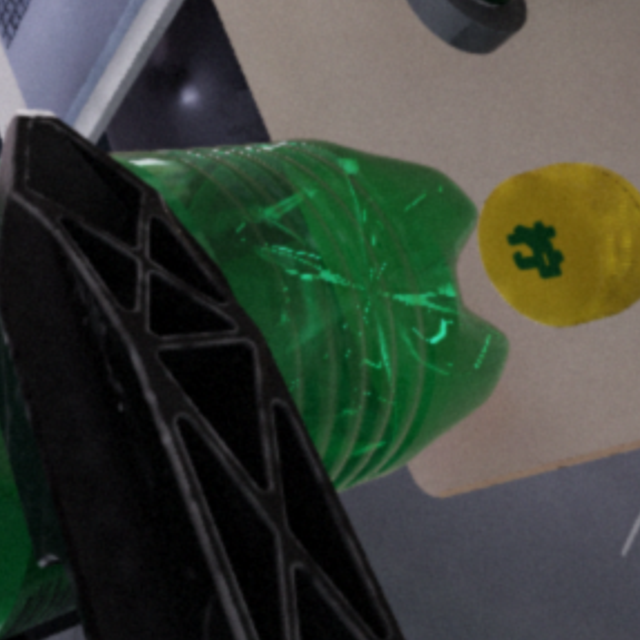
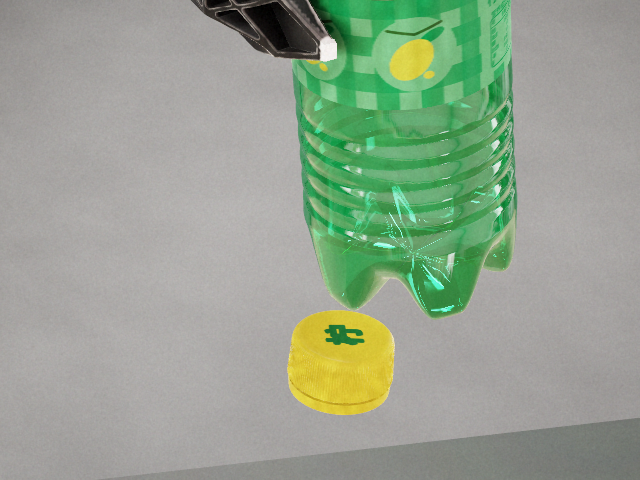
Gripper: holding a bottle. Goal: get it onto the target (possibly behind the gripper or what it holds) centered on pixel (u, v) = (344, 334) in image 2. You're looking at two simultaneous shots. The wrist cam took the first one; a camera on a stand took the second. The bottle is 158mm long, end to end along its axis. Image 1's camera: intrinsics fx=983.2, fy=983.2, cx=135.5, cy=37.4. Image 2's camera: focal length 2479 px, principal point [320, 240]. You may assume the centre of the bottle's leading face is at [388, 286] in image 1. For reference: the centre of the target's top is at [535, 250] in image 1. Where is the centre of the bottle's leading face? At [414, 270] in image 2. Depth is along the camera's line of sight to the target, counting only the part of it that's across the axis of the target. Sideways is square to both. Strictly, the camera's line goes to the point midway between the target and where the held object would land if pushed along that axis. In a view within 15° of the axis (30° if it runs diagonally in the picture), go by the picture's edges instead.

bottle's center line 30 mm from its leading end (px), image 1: [283, 311]
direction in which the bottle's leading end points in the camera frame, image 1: [0.76, 0.02, 0.64]
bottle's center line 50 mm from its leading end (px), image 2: [404, 116]
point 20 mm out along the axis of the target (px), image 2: [350, 274]
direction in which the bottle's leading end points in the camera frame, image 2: [0.07, 0.83, 0.55]
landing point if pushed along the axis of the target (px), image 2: [407, 335]
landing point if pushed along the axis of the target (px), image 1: [464, 265]
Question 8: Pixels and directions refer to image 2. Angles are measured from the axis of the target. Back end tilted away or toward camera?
toward
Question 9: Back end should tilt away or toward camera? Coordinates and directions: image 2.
away
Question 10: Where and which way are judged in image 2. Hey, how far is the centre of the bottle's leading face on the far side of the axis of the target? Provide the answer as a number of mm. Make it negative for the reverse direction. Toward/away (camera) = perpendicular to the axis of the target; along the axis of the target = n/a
3
